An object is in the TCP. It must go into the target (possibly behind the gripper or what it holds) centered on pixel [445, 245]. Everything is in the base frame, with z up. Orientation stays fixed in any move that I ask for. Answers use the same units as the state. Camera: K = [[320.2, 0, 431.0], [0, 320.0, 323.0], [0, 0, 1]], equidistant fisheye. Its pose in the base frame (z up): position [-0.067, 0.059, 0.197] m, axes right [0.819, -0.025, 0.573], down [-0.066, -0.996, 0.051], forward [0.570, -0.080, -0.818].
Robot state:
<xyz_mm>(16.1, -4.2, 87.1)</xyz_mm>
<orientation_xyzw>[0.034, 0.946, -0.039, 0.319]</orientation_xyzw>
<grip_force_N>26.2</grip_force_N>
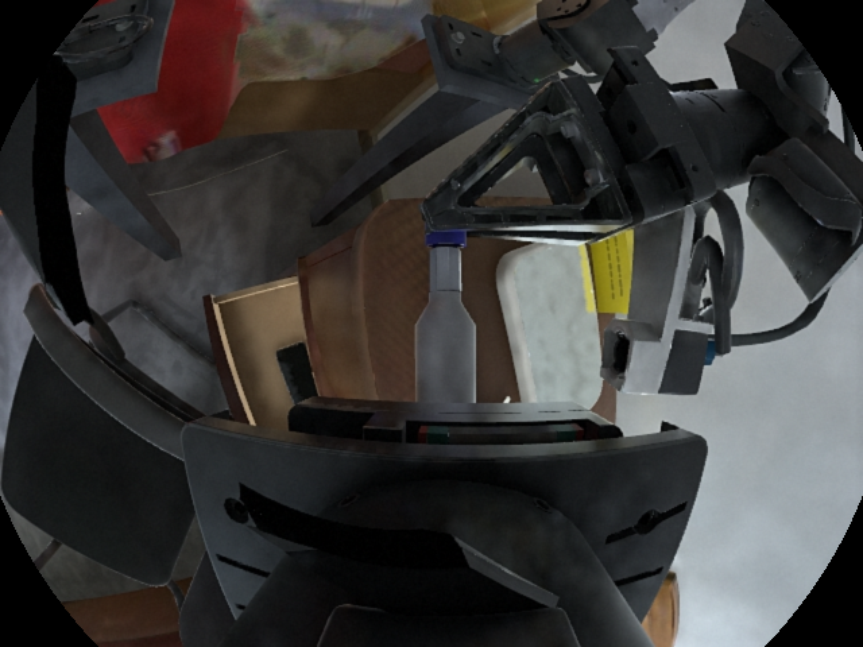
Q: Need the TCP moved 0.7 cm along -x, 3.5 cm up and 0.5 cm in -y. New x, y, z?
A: (9.1, -9.2, 122.1)
